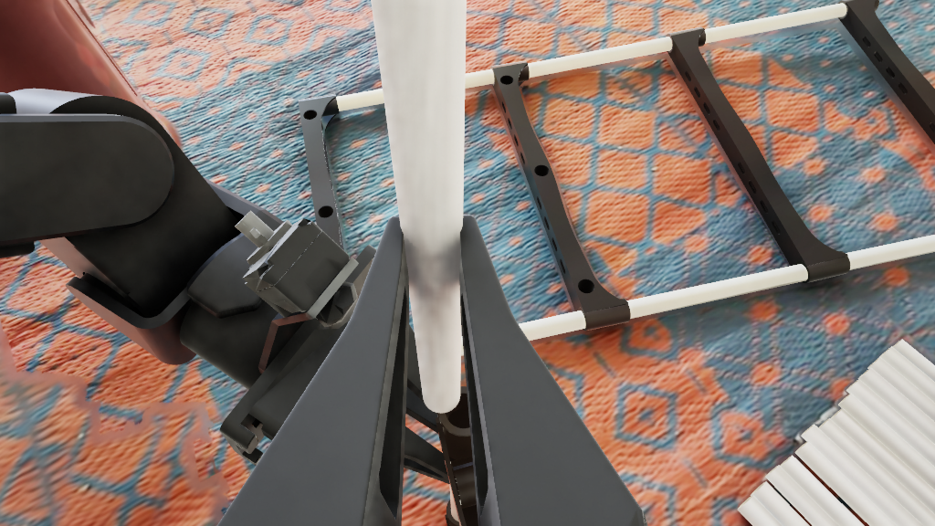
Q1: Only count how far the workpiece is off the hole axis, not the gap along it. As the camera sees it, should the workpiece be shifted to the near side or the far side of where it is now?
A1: the near side
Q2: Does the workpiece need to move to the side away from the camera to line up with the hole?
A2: No
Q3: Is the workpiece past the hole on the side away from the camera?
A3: Yes
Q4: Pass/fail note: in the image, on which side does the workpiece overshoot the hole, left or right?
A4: Left
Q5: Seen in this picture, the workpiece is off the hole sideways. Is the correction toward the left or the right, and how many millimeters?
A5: Toward the right, 8 mm
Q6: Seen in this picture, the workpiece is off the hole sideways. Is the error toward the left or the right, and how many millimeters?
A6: Toward the left, 8 mm
